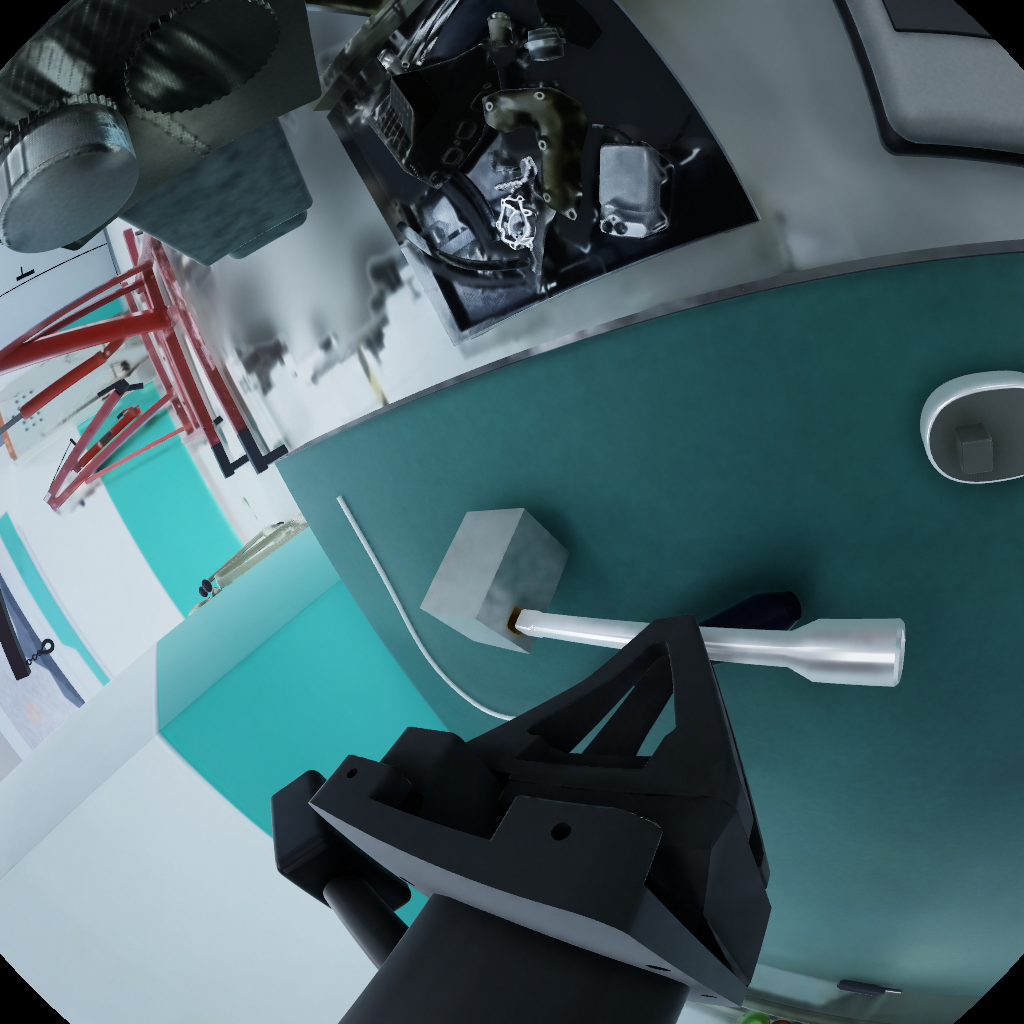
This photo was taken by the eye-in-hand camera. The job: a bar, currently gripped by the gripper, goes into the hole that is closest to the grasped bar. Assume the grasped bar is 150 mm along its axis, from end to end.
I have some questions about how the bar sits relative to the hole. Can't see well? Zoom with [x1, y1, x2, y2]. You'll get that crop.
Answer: [490, 580, 590, 680]
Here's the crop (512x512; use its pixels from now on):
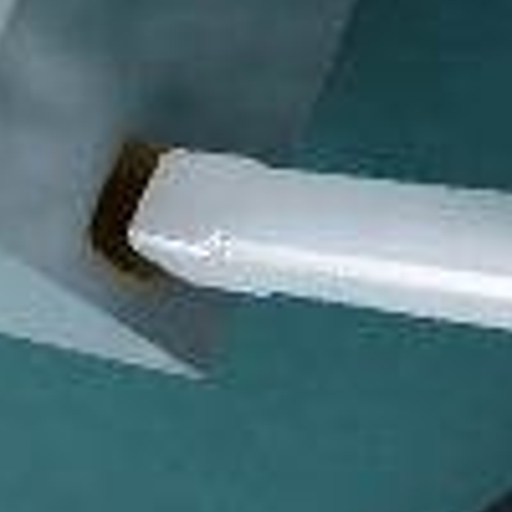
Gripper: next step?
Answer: Swing the bar's rear end 9° away from the viewer, pivoting on its leading end. Move the bar 0.8 mm toward the viewer. Then slide it straight in.
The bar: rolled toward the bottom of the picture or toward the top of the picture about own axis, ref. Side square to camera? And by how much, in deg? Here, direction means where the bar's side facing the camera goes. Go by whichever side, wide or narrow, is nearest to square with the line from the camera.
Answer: 19° up
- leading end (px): [175, 215]
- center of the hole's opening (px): [142, 211]
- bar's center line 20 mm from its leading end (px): [329, 237]
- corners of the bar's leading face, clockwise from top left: [159, 142], [233, 190], [191, 286], [115, 241]
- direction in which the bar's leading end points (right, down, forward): [-0.59, 0.10, 0.80]
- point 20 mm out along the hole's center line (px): [318, 239]
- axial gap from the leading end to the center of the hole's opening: 3.2 mm
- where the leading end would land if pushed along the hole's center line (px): [148, 211]
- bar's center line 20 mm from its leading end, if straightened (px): [355, 244]
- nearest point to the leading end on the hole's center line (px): [169, 215]
